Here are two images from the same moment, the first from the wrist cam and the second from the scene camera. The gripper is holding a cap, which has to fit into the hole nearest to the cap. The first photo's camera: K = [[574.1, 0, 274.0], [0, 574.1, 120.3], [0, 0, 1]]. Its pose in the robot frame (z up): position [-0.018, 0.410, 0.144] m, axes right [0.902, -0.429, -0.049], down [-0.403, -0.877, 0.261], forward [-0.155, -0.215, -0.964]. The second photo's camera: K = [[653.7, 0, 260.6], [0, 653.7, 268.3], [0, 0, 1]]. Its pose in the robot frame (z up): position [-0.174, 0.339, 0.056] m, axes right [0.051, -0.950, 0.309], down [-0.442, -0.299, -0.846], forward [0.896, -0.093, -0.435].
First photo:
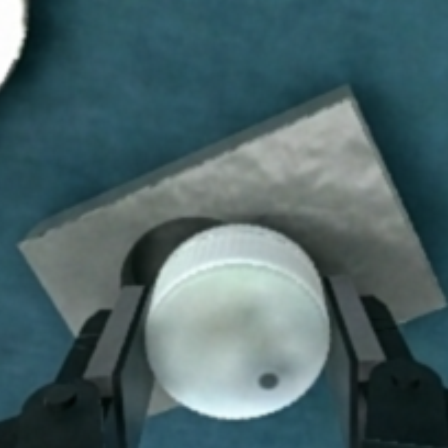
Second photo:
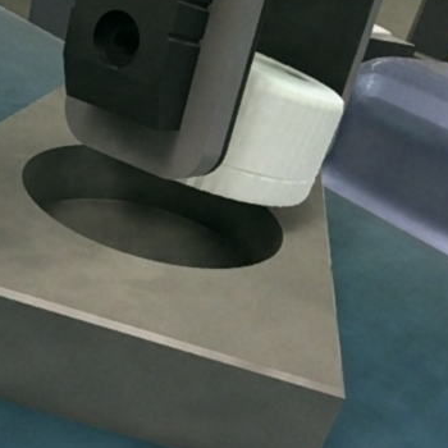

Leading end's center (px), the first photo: [238, 298]
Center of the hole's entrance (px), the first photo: [200, 291]
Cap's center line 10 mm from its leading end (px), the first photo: [238, 323]
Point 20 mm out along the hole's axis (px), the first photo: [184, 340]
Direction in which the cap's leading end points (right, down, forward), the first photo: [-0.05, -0.28, 0.96]
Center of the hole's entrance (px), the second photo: [159, 199]
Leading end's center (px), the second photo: [195, 152]
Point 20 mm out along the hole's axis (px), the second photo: [192, 77]
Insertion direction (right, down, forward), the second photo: [-0.31, 0.85, 0.44]
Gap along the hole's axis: 5.8 mm
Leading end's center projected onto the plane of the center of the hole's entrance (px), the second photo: [186, 183]
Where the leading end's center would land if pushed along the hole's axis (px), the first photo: [241, 285]
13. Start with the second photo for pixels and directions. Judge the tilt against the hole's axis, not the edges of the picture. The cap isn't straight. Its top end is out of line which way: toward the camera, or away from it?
away
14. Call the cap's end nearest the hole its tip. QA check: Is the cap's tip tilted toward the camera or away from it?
The tip is tilted 4.4° toward the camera.
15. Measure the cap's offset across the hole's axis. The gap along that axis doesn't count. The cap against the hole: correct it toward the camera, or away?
toward the camera
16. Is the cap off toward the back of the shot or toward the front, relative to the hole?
Toward the back
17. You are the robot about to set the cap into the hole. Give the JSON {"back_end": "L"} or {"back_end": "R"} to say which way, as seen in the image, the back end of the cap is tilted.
{"back_end": "R"}
